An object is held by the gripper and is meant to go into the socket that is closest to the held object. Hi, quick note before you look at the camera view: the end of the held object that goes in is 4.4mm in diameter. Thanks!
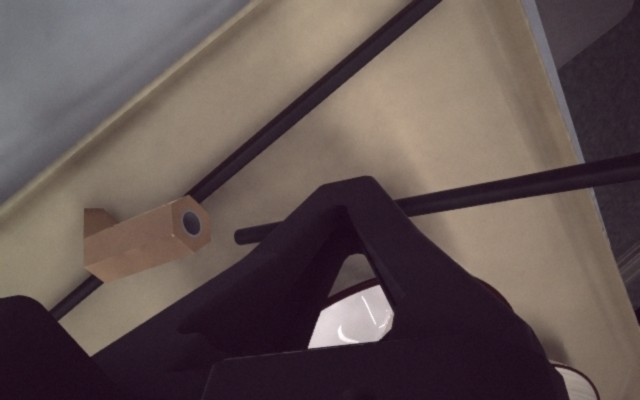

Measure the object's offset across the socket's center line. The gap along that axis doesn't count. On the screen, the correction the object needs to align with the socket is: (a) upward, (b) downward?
(a) upward
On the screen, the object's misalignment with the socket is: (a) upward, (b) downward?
(b) downward
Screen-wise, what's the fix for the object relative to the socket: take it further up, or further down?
Take it further up on the screen.
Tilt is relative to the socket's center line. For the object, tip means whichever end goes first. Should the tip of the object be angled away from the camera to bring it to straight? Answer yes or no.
yes
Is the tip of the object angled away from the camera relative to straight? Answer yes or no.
no
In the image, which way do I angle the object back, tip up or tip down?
Tip down
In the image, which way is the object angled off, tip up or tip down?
Tip up
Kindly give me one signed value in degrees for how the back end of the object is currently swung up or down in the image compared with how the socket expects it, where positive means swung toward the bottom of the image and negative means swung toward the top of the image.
+8°
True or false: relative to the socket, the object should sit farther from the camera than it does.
True
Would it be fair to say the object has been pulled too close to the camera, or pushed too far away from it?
pulled
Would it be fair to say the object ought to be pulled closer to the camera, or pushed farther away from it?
pushed
